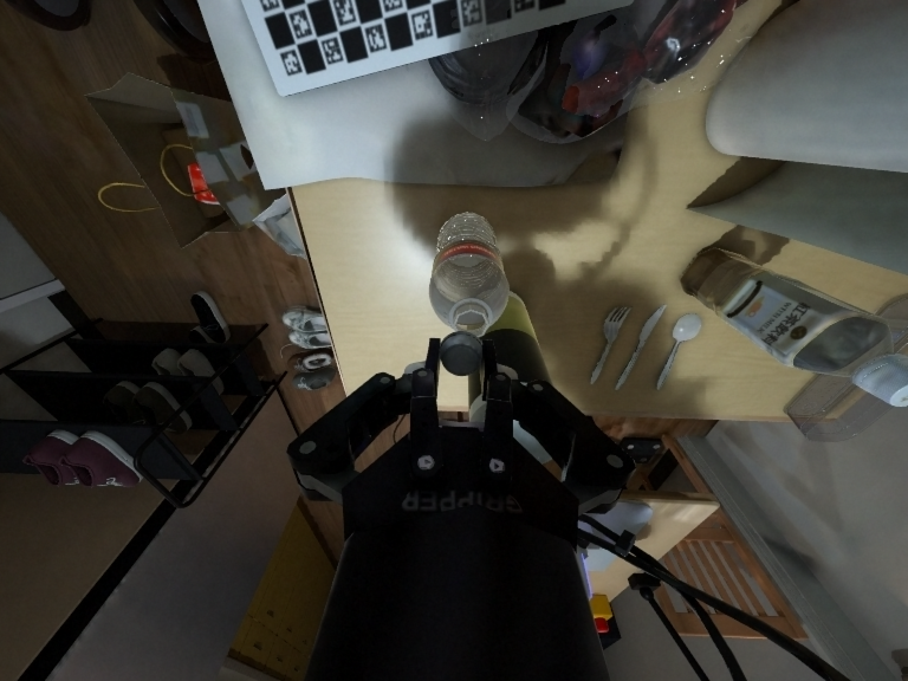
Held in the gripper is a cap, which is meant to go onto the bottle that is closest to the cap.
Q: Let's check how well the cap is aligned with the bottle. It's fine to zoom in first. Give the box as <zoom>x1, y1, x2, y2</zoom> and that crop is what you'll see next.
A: <zoom>400, 270, 520, 390</zoom>
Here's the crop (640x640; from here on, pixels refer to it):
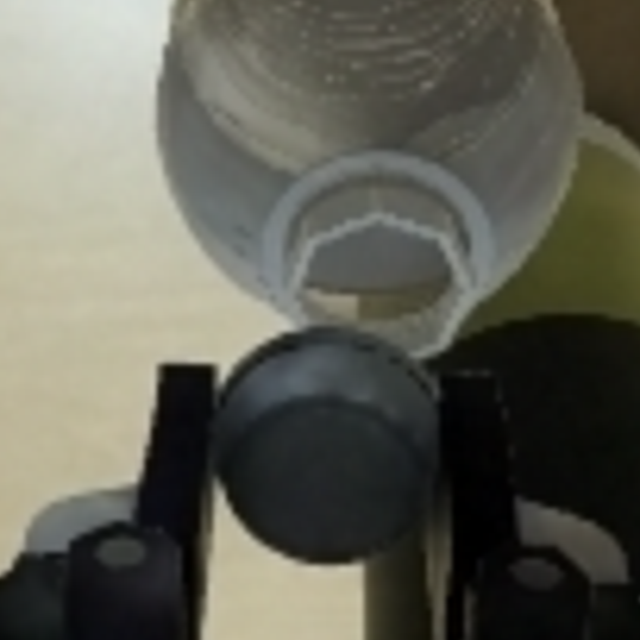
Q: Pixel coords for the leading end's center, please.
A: (328, 430)
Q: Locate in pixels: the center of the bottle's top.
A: (378, 295)
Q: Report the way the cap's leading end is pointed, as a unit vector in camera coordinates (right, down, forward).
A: [0.03, -0.51, 0.86]
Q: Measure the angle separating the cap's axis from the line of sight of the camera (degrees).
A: 32.5°
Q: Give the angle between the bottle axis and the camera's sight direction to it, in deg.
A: 32.5°
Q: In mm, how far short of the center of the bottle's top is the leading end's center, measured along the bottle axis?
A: 15 mm
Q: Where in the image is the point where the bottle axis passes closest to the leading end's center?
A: (381, 363)
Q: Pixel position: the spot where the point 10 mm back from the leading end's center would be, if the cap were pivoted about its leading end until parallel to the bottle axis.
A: (328, 481)
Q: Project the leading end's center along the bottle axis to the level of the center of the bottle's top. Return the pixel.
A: (329, 360)
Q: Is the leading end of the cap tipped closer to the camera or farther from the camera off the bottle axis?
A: farther
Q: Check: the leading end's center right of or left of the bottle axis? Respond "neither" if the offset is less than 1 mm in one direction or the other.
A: left
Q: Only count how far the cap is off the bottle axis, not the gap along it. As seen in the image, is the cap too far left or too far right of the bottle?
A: Too far left
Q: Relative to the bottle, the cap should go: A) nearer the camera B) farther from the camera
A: A
